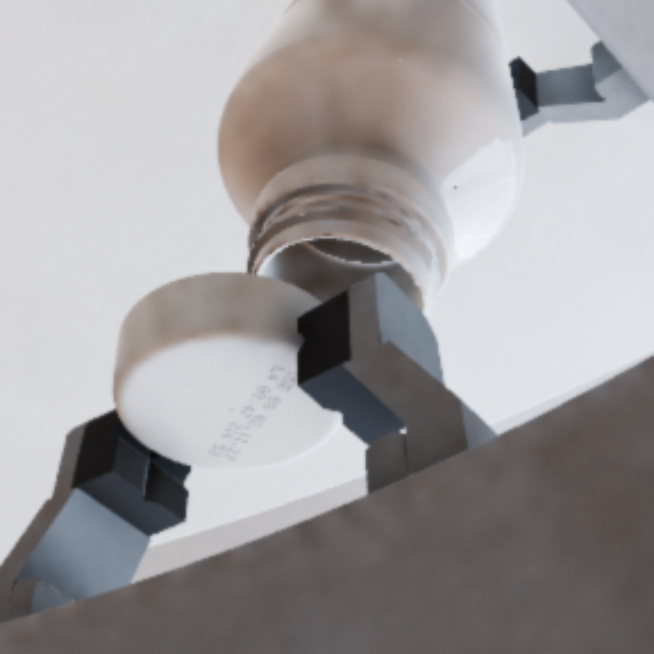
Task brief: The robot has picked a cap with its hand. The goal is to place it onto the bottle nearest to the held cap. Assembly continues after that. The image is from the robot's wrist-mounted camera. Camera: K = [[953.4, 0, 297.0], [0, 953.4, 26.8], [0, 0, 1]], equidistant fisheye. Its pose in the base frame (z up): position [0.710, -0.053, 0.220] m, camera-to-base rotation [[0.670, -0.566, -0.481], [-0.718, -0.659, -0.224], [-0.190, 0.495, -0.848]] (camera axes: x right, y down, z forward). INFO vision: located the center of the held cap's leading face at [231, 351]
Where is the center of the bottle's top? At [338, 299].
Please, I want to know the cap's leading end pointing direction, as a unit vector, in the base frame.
[-0.17, 0.14, -0.98]
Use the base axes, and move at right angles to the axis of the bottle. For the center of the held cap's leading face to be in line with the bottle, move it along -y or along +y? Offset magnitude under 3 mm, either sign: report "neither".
-y
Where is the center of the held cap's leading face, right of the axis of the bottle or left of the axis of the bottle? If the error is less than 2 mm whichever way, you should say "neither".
Left
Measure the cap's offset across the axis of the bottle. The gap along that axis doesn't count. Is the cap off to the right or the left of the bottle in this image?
The left
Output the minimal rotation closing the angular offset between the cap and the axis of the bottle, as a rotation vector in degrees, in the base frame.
[-8, -10, 0]
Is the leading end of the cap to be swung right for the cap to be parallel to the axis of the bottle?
Yes
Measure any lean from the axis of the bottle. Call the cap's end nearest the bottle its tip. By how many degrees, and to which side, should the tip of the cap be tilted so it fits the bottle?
12° to the right
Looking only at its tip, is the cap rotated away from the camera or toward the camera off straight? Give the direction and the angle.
Away from the camera, 4°
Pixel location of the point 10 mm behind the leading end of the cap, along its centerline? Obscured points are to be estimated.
[230, 396]
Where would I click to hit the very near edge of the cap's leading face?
[248, 271]
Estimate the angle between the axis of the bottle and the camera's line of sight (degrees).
47°
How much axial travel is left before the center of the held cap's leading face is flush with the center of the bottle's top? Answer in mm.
18.0 mm
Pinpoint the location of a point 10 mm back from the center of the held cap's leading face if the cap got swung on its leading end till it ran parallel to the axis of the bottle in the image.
[217, 396]
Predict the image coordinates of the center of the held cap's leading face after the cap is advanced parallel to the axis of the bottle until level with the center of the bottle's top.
[255, 278]
